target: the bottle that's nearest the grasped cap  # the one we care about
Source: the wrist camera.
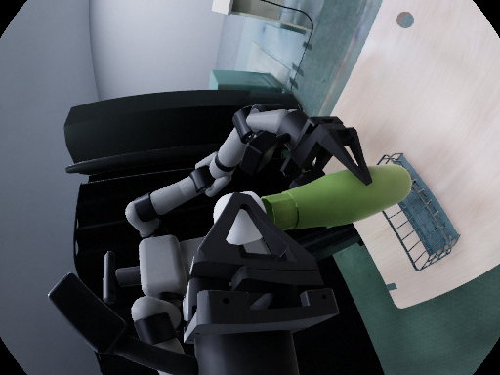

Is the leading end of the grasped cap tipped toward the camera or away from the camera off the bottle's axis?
away
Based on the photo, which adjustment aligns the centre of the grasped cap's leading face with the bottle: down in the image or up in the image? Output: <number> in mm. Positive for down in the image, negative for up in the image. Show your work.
Leading end at (251, 215), bottle at (265, 215)
Gap along the axis ≈ 19.6 mm
Pushed straight on, it lands at (271, 211)
Its miss has a component of 2.6 px up in the image
Scale that way ≈ 1.06 px/mm
Offset = 2.6 / 1.06 = 2.5 mm
Answer: 2.5
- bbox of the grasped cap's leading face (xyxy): [238, 191, 267, 239]
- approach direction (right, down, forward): [0.92, -0.14, 0.37]
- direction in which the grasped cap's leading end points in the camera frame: [0.81, -0.09, 0.58]
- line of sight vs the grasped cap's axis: 55°
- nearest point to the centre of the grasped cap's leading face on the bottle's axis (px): (247, 219)
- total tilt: 14°
